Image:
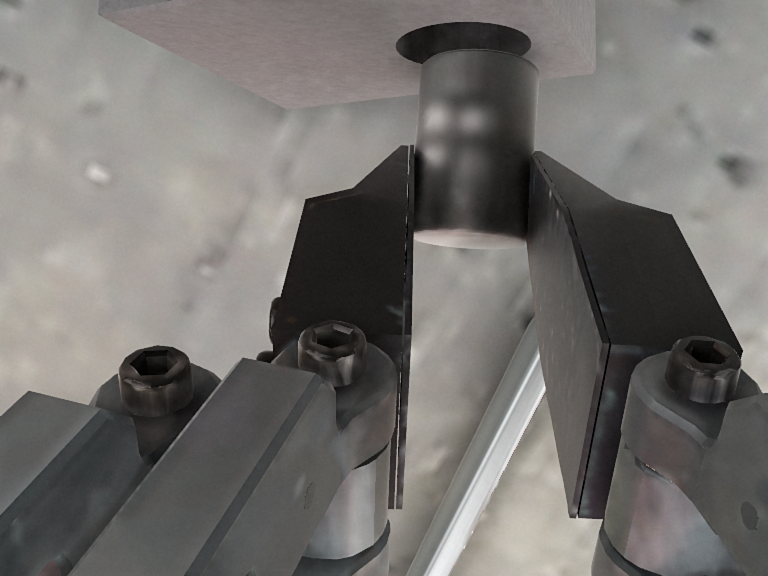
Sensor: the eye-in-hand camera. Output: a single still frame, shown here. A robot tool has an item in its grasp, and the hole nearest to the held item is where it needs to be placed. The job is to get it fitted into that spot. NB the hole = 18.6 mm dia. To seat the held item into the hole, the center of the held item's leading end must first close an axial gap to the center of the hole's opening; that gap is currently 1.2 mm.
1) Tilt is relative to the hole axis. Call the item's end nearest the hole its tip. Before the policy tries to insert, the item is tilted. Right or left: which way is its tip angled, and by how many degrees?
Right, 4 degrees
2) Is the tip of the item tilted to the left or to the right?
The tip is tilted to the right.
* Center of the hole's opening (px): (463, 46)
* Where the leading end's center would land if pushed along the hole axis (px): (480, 59)
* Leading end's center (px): (480, 68)
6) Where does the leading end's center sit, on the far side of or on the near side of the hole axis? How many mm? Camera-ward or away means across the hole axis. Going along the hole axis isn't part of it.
5.6 mm to the far side
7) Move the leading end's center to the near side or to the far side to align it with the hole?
Near side
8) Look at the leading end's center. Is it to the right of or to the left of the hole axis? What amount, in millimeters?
2.4 mm right
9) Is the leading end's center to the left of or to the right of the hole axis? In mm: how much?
2.4 mm right
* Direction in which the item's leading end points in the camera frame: [0.08, -0.99, 0.08]
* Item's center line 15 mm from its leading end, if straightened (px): (479, 170)
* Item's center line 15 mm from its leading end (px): (472, 170)
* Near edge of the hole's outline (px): (462, 21)
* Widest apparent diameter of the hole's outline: 136 px
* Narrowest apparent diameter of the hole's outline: 46 px
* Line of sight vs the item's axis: 71°
